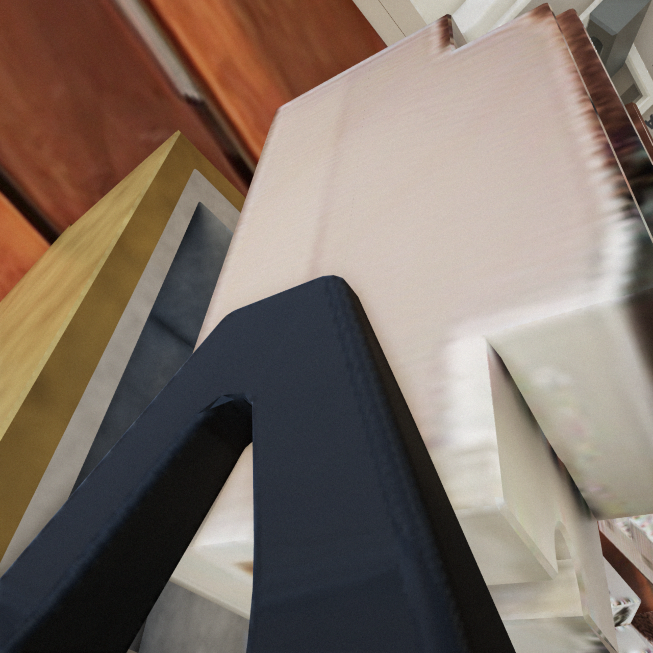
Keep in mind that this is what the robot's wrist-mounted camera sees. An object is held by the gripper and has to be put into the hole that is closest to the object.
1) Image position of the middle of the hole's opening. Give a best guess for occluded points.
(227, 400)

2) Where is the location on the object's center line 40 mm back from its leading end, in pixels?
(579, 242)

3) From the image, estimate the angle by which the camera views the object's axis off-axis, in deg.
59 degrees

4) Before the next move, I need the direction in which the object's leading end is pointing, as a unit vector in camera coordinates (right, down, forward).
[-0.83, 0.29, 0.47]

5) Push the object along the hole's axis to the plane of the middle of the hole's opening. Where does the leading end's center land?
(213, 387)

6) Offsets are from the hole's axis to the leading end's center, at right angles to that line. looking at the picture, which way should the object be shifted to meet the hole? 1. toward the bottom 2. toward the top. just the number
1

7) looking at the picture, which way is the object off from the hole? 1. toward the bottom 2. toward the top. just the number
2

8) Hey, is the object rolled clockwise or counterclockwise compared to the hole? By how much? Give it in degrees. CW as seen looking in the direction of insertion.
Counterclockwise, 3 degrees

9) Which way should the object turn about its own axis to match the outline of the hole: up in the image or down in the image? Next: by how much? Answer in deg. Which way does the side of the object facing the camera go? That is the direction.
Up, 3 degrees

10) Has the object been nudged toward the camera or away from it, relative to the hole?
Toward it

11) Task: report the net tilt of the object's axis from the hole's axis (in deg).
9 degrees
